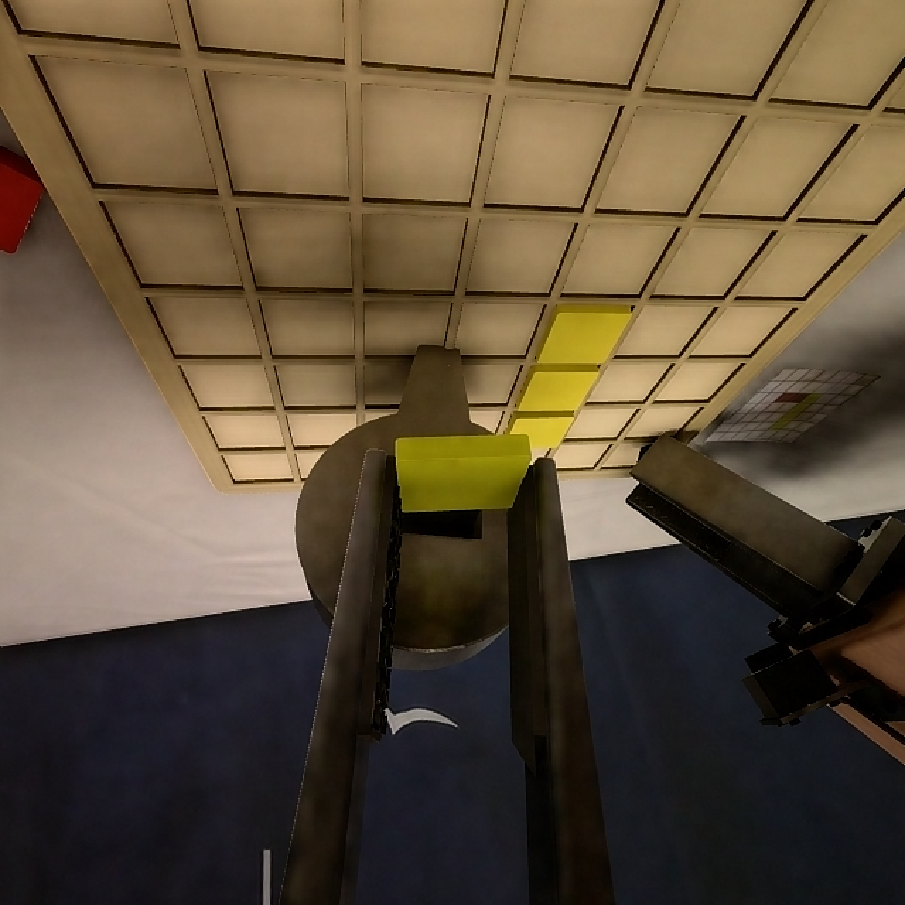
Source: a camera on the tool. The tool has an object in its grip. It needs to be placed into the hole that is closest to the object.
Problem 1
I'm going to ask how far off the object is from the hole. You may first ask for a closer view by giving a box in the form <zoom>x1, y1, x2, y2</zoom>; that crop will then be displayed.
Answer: <zoom>300, 370, 590, 660</zoom>
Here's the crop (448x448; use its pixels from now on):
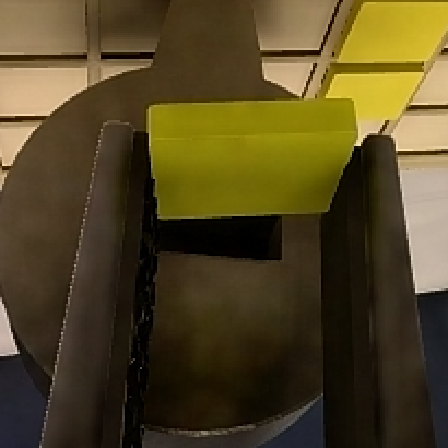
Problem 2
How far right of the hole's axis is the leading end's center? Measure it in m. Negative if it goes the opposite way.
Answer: 0.0057
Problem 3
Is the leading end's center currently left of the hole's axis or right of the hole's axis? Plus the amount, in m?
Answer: 0.0057 m right
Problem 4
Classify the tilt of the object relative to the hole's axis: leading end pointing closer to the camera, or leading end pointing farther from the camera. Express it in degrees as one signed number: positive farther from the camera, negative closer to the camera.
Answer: 3
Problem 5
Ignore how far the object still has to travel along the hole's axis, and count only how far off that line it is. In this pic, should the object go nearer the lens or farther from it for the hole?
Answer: Farther
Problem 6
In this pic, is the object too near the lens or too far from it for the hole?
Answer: Too near
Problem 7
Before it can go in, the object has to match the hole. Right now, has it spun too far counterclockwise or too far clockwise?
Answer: counterclockwise
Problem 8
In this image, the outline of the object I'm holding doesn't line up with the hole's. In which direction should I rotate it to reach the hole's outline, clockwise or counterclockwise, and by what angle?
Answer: Clockwise, 6°.
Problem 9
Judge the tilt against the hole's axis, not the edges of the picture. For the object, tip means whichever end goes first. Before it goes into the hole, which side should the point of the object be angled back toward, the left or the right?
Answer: It should be angled back toward the left.
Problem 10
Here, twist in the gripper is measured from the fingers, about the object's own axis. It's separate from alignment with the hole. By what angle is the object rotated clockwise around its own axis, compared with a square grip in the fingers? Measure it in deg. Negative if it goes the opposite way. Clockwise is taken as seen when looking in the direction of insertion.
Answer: -6
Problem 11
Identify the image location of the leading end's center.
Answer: [242, 200]
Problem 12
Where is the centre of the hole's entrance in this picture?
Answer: [197, 226]
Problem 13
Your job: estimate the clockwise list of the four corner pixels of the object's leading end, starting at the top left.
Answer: [155, 188], [326, 181], [330, 213], [156, 220]
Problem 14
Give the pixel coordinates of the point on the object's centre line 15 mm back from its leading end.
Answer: [248, 155]
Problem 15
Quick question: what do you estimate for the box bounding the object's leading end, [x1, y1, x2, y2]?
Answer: [155, 181, 330, 220]
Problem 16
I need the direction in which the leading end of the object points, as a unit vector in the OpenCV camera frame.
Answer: [-0.05, 0.47, 0.88]
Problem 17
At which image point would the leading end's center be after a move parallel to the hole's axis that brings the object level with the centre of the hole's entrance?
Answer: [218, 270]
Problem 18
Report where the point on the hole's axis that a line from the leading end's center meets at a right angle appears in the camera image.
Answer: [217, 150]
